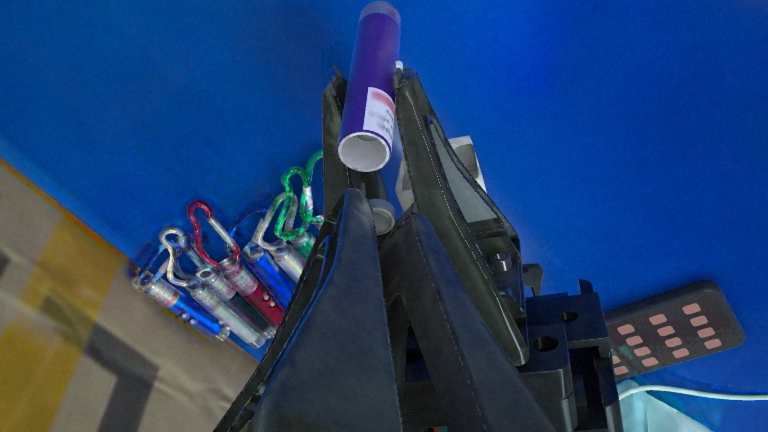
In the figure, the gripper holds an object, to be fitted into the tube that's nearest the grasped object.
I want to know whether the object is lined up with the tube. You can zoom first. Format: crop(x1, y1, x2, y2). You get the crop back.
crop(280, 90, 440, 250)
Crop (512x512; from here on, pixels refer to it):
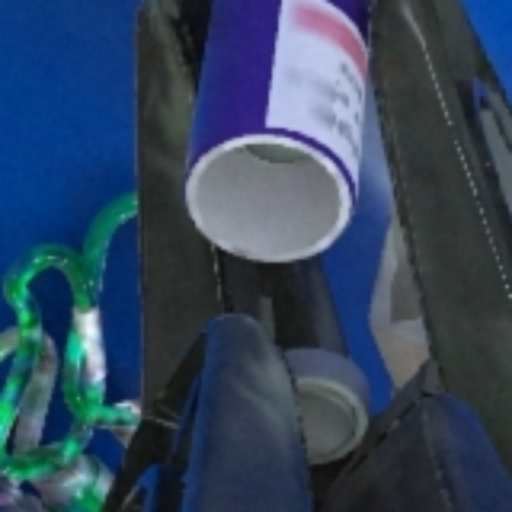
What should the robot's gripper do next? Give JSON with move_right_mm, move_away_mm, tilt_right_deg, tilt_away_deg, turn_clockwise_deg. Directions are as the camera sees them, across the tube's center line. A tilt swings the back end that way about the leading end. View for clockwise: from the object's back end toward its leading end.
{"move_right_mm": -4.0, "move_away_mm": -3.0, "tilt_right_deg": -3, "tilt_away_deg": 3, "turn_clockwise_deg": 0}
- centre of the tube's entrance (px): [268, 199]
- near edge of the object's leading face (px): [311, 344]
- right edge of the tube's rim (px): [341, 205]
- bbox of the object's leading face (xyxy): [244, 345, 369, 438]
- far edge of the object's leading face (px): [302, 438]
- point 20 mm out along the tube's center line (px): [248, 390]
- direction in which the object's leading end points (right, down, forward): [-0.01, -0.68, 0.74]
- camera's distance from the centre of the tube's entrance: 16.4 cm
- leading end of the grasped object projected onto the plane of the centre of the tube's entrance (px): [319, 234]
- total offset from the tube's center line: 5.0 mm
